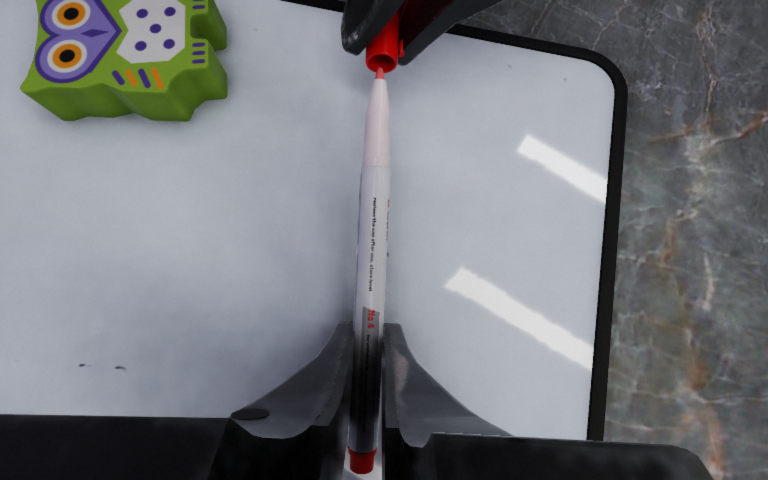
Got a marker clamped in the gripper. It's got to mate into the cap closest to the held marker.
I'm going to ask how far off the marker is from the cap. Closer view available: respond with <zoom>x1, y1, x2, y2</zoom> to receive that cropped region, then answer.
<zoom>360, 20, 480, 140</zoom>
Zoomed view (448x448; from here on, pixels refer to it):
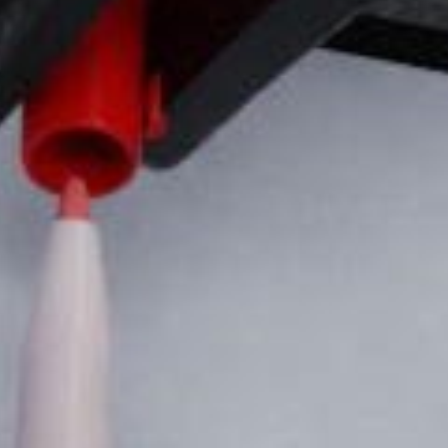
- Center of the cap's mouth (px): (80, 162)
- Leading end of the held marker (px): (76, 178)
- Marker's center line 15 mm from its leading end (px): (68, 351)
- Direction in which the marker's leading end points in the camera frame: [0.05, -1.00, -0.03]
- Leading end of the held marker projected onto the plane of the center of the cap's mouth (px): (76, 162)
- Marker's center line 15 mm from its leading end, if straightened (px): (71, 333)
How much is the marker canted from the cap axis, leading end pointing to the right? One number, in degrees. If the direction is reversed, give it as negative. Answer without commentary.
1
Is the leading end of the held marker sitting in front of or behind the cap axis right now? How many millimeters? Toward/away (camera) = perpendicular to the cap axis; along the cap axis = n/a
0.1 mm behind
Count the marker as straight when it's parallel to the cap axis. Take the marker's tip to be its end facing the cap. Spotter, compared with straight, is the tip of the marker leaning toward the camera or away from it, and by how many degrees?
Toward the camera, 15°
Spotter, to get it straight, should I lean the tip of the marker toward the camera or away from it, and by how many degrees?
Away from the camera, 15°
